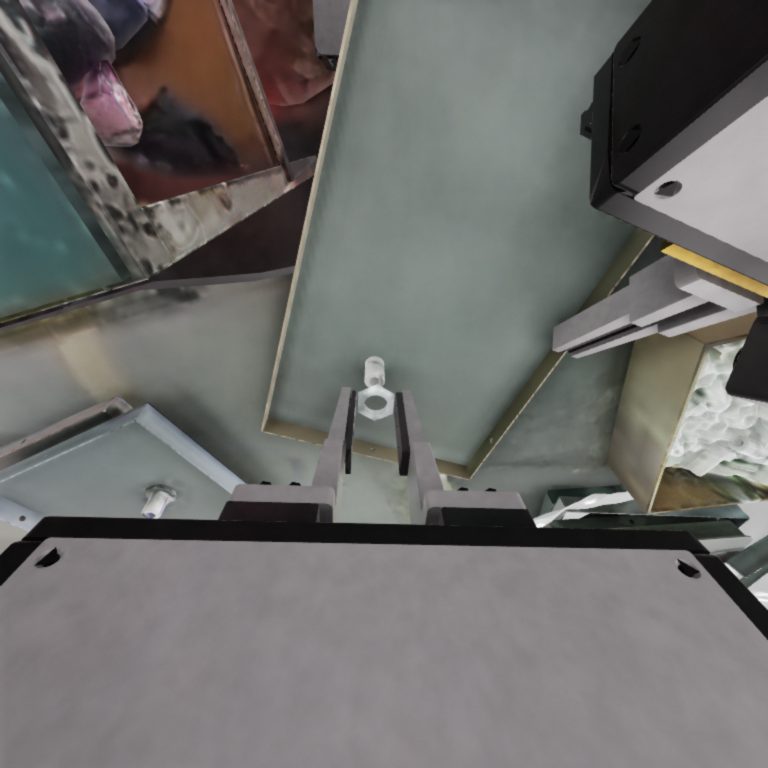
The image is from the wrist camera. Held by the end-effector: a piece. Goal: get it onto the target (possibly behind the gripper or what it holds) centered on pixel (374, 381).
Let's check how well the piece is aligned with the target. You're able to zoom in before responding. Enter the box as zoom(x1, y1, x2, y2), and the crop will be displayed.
zoom(320, 340, 420, 440)
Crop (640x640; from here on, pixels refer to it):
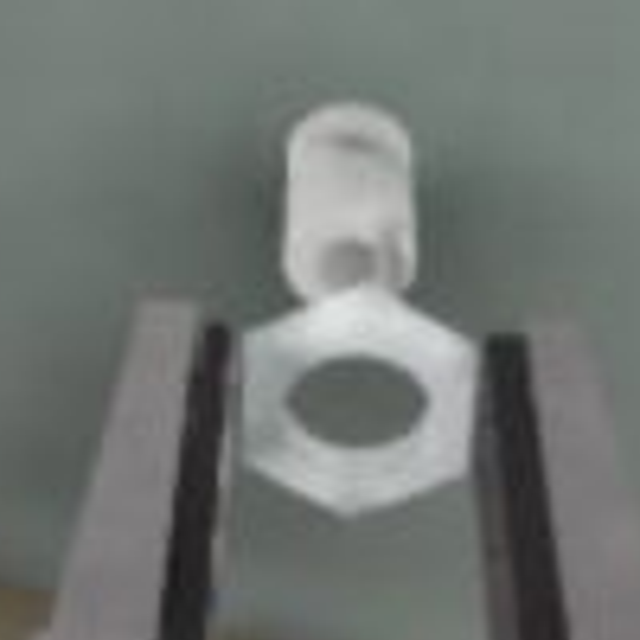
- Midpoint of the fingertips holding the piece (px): [357, 393]
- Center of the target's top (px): [349, 267]
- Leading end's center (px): [357, 389]
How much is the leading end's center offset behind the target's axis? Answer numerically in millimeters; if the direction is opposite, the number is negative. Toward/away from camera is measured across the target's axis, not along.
-2.8
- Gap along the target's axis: 20.5 mm
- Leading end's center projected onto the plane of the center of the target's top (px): [356, 239]
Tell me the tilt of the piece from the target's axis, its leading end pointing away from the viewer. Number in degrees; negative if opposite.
+2.9
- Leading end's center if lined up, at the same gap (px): [350, 418]
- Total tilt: 3.1°
